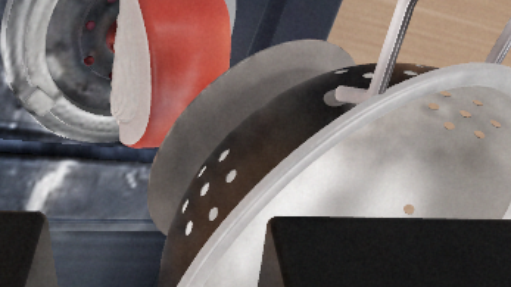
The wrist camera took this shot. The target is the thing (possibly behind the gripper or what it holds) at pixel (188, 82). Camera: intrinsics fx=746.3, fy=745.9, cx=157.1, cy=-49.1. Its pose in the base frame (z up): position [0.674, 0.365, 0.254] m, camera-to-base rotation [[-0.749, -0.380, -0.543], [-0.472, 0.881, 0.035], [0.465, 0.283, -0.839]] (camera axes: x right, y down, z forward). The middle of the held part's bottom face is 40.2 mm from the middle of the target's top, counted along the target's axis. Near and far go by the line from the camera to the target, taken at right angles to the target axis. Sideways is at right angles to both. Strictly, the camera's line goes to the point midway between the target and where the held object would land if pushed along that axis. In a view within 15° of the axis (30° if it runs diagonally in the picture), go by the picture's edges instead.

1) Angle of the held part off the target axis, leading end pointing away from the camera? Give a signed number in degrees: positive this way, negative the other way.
-9.2
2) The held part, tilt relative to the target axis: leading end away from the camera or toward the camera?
Toward
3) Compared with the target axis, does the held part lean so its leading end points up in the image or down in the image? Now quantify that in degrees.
Up, 7.2°
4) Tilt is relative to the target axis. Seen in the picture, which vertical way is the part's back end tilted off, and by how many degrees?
Down, 7.2°
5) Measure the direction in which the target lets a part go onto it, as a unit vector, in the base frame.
[0.00, 0.00, -1.00]
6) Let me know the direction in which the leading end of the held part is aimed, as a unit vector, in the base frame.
[0.12, -0.16, -0.98]
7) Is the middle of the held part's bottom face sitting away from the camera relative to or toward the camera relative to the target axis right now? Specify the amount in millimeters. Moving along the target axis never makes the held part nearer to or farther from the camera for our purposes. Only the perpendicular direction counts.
Toward, 5.6 mm
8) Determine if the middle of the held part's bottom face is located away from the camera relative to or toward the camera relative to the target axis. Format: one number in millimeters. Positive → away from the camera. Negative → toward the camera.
-5.6
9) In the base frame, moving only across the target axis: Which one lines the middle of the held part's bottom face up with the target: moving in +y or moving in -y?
+y
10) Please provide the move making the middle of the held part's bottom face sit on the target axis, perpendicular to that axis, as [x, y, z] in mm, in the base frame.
[-5.5, 1.3, 0.0]
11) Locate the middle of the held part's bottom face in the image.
[258, 144]
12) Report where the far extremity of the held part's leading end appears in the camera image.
[309, 185]
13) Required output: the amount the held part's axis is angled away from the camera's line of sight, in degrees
57.1°
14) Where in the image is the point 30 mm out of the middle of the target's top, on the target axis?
[247, 134]
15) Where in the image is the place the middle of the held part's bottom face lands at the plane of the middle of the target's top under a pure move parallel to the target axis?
[176, 73]
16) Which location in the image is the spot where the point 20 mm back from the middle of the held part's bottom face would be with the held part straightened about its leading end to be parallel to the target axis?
[312, 191]
